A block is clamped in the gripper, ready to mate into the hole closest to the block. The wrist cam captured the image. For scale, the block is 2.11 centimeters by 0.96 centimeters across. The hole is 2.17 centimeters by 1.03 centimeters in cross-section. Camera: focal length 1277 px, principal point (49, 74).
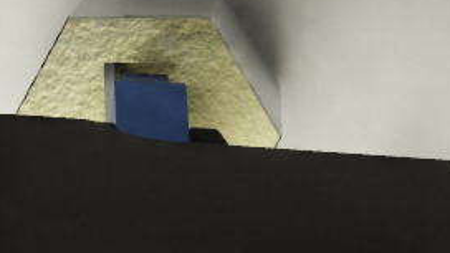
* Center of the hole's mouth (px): (140, 135)
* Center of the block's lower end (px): (140, 134)
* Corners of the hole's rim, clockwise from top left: (103, 62), (174, 62), (176, 207), (107, 206)
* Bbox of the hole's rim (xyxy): [103, 62, 176, 207]
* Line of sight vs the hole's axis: 16 degrees
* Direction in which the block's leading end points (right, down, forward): [0.02, -0.25, 0.97]
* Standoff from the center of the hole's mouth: 1.7 mm
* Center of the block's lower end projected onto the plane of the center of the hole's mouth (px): (141, 132)
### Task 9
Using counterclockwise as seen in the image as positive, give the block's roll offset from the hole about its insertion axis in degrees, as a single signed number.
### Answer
-5
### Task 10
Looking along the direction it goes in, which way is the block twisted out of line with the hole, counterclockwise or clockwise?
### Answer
It's twisted 5° clockwise out of line.
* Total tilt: 9 degrees
